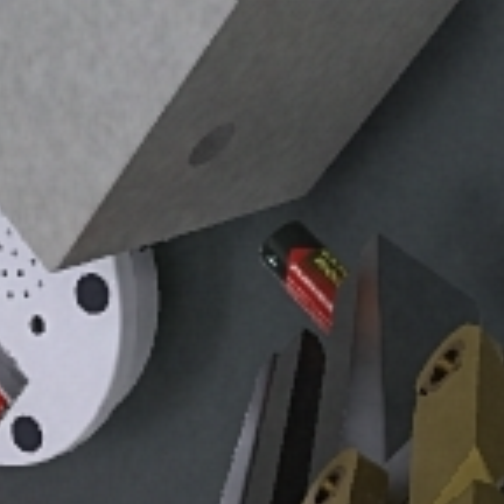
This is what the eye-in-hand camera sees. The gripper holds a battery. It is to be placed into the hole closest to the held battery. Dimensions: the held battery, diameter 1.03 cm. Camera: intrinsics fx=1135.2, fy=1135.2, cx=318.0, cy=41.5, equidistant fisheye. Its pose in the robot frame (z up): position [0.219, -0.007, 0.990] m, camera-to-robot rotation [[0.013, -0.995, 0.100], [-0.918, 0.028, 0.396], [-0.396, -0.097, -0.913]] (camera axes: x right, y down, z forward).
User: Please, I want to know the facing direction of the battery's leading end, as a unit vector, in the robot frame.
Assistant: [0.63, 0.76, -0.15]
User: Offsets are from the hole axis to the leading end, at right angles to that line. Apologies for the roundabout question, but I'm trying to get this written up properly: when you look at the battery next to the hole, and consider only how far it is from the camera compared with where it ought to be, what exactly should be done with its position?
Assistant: Move it closer to the camera
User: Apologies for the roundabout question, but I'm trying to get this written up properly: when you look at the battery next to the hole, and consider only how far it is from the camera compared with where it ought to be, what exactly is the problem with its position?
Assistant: It's too far from the camera
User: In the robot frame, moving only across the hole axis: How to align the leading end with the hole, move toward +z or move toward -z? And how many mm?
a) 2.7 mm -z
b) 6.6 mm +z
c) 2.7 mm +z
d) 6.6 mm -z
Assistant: c
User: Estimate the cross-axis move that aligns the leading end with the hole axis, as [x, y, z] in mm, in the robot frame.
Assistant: [2.5, -2.4, 2.7]
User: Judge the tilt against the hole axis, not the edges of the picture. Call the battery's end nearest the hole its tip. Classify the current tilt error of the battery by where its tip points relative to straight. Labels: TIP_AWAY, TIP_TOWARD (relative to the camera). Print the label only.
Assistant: TIP_AWAY
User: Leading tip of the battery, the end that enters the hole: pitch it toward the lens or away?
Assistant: Toward the lens
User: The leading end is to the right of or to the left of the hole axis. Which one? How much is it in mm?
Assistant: left, 2.2 mm
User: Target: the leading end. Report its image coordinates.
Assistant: (277, 236)
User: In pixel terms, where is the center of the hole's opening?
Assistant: (212, 144)
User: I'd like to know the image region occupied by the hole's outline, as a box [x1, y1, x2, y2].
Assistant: [188, 122, 235, 166]
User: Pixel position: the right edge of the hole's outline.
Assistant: (235, 124)
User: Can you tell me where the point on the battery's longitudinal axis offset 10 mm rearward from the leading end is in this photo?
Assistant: (312, 274)
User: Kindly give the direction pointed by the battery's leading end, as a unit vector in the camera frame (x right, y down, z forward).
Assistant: [-0.63, -0.59, 0.50]
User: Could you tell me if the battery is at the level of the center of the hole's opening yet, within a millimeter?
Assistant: no
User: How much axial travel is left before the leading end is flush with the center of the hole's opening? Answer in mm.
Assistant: 20.1 mm
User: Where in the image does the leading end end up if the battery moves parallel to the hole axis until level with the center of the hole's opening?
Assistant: (207, 158)
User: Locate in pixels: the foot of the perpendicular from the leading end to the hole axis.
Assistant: (283, 224)
